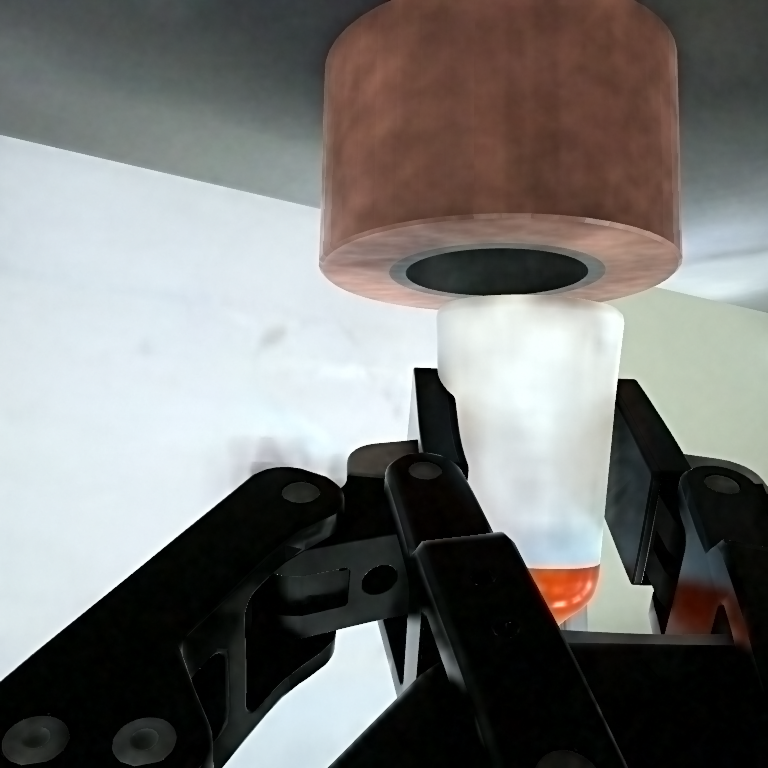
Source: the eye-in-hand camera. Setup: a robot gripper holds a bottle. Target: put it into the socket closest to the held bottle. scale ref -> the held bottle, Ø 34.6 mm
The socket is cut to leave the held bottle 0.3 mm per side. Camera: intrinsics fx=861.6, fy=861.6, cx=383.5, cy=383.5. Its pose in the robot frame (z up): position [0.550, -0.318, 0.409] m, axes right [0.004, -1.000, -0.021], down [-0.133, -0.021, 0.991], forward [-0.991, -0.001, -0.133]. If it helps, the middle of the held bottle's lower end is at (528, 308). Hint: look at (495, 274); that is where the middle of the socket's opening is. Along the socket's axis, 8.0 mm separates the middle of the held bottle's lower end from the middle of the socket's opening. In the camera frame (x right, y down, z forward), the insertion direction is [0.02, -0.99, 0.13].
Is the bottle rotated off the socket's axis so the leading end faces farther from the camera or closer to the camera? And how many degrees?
4° closer
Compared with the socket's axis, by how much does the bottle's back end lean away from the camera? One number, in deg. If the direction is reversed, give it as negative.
4
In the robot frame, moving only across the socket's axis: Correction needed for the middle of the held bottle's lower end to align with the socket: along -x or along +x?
-x
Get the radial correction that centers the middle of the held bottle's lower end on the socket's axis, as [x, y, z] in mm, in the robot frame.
[-6.2, 5.4, 0.0]
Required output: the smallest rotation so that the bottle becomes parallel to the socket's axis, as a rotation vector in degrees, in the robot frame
[2, 4, 0]
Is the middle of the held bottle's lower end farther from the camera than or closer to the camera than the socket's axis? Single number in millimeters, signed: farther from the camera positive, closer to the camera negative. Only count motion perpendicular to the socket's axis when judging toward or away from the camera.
-5
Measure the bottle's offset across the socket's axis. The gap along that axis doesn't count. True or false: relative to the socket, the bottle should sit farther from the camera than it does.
True
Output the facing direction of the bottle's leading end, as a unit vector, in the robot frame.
[0.07, -0.03, -1.00]
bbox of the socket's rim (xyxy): [405, 248, 588, 295]
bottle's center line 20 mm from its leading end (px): (524, 414)
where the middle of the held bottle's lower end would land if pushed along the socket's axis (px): (528, 266)
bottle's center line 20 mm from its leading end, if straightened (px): (529, 414)
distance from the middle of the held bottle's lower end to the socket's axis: 8 mm
